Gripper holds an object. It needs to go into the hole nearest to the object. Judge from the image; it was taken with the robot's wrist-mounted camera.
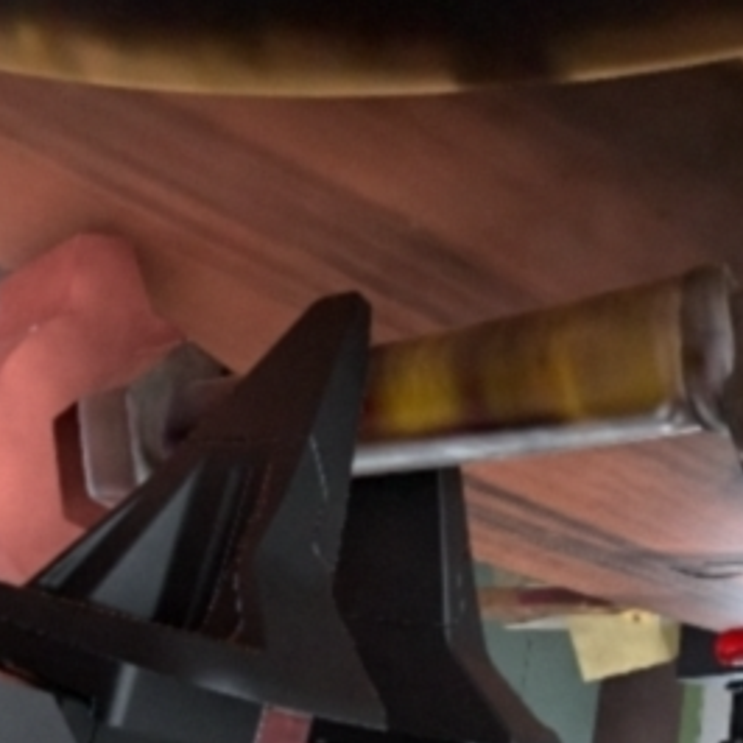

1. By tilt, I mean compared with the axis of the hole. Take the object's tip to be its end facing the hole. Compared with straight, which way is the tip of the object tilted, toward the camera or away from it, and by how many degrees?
Toward the camera, 4°
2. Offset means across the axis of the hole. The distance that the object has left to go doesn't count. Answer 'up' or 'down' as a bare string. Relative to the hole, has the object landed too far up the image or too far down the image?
up
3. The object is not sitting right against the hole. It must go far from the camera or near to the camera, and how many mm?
Near to the camera, by 3 mm.
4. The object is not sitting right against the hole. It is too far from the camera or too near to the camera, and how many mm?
Too far from the camera, by 3 mm.
